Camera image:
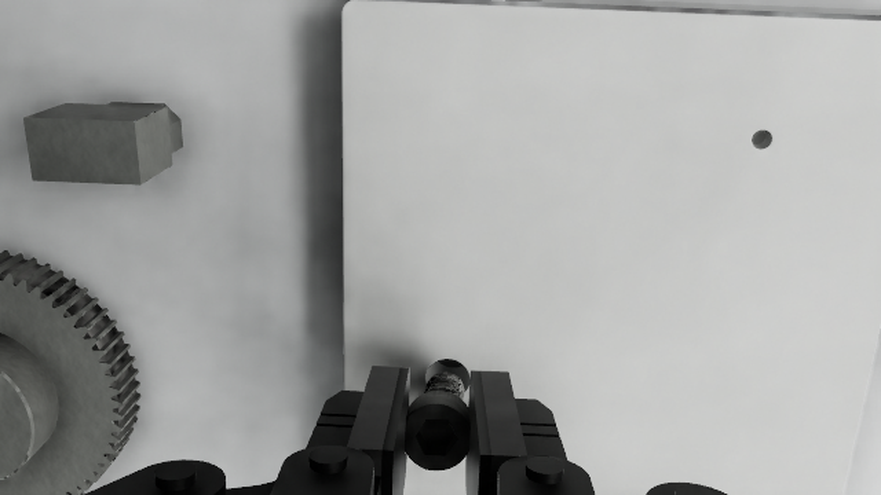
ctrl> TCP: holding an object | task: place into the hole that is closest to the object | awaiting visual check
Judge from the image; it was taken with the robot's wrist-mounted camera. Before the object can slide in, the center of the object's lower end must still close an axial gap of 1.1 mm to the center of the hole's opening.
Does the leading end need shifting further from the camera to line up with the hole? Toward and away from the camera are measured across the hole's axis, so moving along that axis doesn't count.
No

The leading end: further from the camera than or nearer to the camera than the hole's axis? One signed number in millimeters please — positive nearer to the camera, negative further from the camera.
-2.0

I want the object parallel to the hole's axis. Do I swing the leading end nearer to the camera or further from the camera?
Nearer

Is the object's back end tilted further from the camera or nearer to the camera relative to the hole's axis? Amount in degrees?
12 degrees nearer

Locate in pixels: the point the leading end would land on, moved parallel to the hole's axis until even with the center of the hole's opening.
(445, 387)

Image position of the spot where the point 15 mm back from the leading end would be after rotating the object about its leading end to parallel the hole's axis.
(438, 429)

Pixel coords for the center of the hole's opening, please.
(447, 379)

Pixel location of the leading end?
(445, 390)

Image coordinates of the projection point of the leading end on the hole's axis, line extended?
(447, 381)

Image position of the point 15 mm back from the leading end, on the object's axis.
(440, 413)
